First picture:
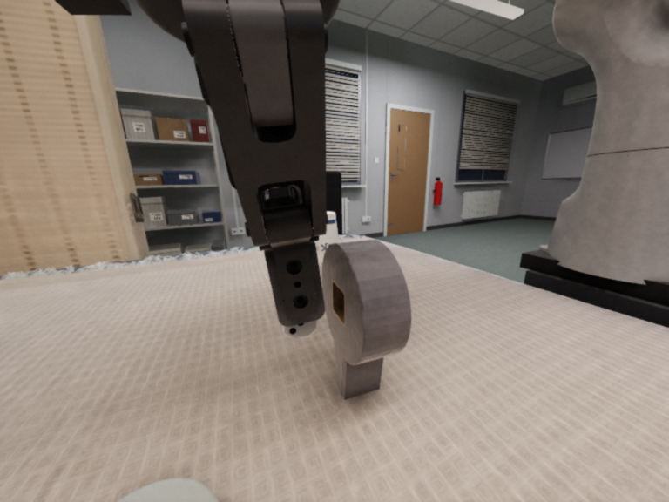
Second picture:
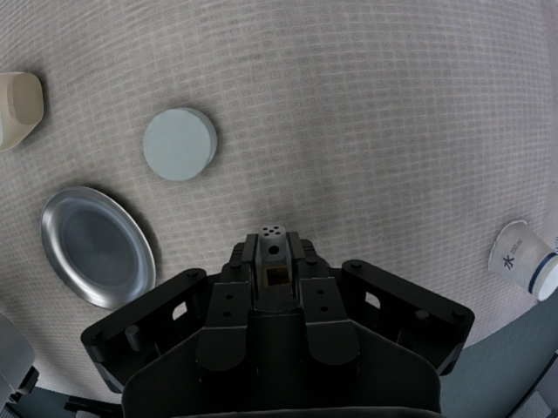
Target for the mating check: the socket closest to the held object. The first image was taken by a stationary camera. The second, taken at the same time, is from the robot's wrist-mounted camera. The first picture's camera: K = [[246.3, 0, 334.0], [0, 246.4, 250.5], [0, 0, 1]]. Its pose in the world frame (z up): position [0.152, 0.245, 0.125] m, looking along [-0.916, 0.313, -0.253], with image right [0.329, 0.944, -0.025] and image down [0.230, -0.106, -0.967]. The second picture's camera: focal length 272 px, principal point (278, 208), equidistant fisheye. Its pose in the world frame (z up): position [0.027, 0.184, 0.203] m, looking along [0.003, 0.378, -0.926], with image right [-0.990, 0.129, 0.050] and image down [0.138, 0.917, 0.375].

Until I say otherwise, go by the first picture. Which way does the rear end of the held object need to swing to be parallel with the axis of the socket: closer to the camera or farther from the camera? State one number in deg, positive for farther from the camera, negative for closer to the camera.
-2.5

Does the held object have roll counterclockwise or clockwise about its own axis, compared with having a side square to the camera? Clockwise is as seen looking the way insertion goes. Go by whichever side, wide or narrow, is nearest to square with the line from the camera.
Clockwise

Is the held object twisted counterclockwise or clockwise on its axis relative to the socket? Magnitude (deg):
Counterclockwise, 6.3°
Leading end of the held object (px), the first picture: (314, 314)
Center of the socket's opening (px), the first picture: (338, 302)
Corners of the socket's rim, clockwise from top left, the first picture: (332, 281), (344, 294), (344, 325), (333, 309)
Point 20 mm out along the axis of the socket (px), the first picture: (303, 308)
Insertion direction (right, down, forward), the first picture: [0.94, -0.11, 0.31]
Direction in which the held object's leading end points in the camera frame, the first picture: [0.97, -0.03, 0.25]
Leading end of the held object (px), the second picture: (272, 254)
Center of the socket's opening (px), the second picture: (280, 275)
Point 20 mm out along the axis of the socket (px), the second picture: (276, 248)
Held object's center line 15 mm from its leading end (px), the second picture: (271, 233)
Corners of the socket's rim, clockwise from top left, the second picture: (265, 269), (293, 265), (296, 282), (265, 286)
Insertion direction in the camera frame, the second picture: [0.13, 0.92, 0.38]
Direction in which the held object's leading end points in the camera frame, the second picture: [0.04, 0.90, 0.43]
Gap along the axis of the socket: 14.7 mm
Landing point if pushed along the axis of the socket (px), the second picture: (276, 273)
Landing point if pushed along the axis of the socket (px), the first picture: (339, 309)
